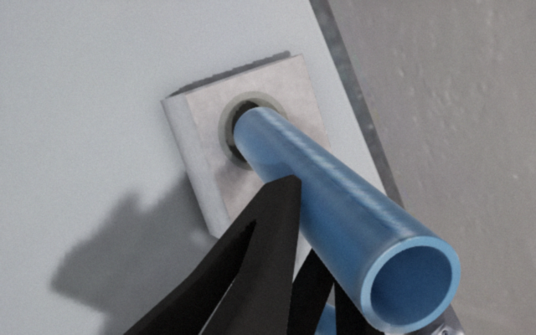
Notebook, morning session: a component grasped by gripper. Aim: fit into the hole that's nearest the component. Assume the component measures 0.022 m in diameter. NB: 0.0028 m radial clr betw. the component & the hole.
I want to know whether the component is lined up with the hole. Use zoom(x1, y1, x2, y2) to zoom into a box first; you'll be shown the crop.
zoom(150, 0, 430, 280)
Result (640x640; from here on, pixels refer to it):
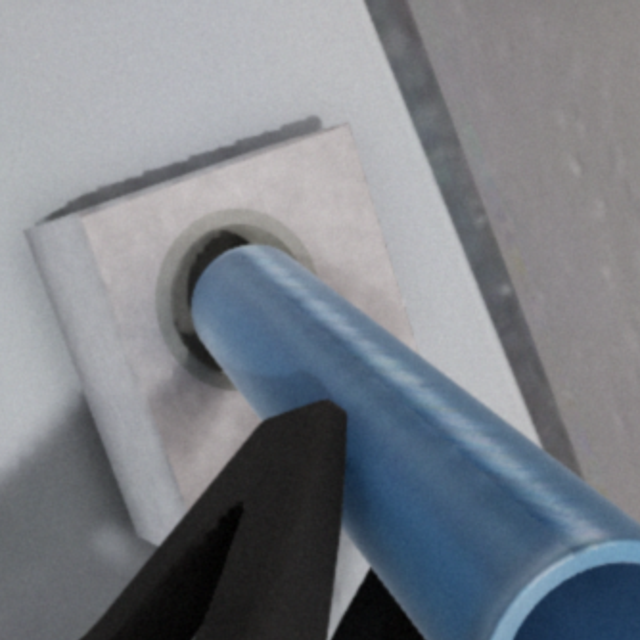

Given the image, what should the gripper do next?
Swing the component's back end 15 deg up in the image and 11 deg farther from the camera, pivoting on its leading end. Then guide it straight in.
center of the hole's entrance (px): (240, 300)
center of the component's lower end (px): (251, 305)
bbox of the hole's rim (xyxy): [170, 224, 307, 375]
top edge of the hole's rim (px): (238, 223)
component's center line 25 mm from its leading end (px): (292, 346)
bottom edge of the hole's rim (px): (242, 375)
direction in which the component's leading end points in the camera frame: [-0.27, -0.32, 0.91]
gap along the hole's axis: 5.4 mm
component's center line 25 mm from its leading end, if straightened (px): (320, 303)
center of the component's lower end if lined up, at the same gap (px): (253, 299)
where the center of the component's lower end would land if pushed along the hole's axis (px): (238, 305)
